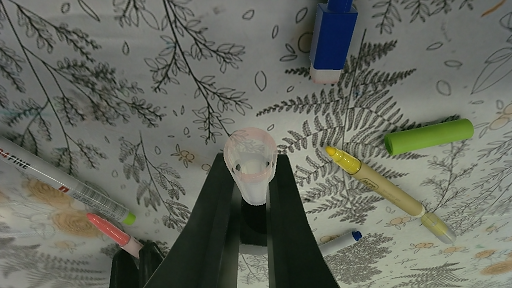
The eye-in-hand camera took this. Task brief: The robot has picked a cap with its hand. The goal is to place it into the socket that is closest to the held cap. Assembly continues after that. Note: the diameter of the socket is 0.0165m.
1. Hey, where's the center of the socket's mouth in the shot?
(265, 209)

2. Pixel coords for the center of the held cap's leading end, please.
(256, 189)

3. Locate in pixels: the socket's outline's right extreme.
(288, 210)

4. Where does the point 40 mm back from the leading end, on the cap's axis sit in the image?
(250, 153)

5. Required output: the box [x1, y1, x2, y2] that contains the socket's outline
[242, 186, 288, 234]

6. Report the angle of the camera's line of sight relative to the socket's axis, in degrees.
17 deg

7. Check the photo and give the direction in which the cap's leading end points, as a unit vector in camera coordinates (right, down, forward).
[0.03, 0.35, 0.94]

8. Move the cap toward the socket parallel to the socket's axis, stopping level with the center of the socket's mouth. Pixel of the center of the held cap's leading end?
(255, 190)

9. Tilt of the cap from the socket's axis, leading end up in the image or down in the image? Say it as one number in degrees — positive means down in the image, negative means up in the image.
-5

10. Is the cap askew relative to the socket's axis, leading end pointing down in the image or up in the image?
up

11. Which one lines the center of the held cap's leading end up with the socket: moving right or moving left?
right

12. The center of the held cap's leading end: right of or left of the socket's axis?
left

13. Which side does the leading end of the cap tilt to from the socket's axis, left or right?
right

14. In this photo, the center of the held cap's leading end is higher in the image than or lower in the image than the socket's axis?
higher

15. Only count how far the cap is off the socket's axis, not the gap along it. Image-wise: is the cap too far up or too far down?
Too far up
